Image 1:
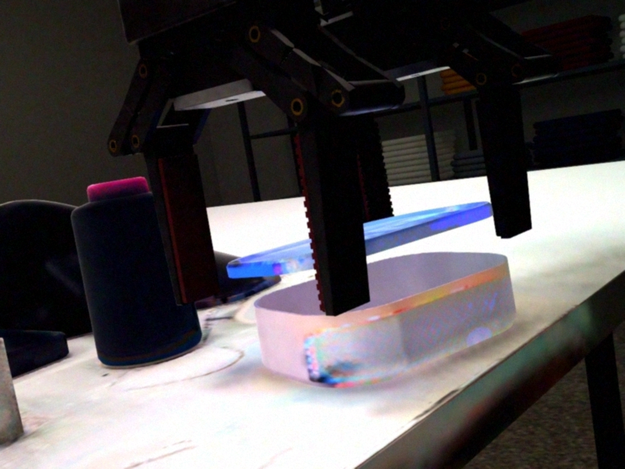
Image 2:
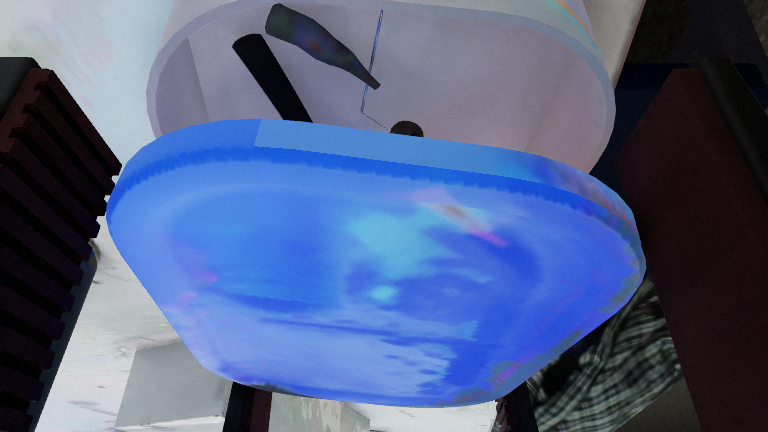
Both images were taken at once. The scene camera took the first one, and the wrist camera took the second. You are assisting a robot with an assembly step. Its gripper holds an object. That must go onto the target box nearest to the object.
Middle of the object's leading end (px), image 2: [365, 316]
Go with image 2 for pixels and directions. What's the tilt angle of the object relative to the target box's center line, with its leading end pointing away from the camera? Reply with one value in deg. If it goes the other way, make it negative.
-0.6
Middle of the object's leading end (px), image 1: [362, 244]
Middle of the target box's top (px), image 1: [381, 279]
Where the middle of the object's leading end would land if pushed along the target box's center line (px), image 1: [369, 282]
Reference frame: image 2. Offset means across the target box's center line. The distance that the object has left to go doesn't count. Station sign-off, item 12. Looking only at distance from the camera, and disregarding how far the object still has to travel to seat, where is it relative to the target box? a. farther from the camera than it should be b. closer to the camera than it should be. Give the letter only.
a
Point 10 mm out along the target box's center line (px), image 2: [370, 264]
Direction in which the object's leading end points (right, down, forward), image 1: [0.22, 0.97, 0.06]
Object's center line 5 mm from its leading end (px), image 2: [363, 335]
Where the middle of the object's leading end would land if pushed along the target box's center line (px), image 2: [366, 246]
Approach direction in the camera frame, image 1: [0.16, 0.98, 0.11]
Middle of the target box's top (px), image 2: [370, 230]
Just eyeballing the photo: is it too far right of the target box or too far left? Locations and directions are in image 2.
It's too far left.
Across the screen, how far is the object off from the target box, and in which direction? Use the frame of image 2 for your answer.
1 mm to the left
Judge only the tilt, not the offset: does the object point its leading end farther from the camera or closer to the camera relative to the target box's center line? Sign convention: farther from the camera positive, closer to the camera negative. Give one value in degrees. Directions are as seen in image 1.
-3.0
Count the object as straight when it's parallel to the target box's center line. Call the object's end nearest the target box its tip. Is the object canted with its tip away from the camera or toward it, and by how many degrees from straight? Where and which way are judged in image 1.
Tip toward the camera, 3.0°
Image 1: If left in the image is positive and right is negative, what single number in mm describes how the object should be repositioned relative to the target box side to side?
-7 mm
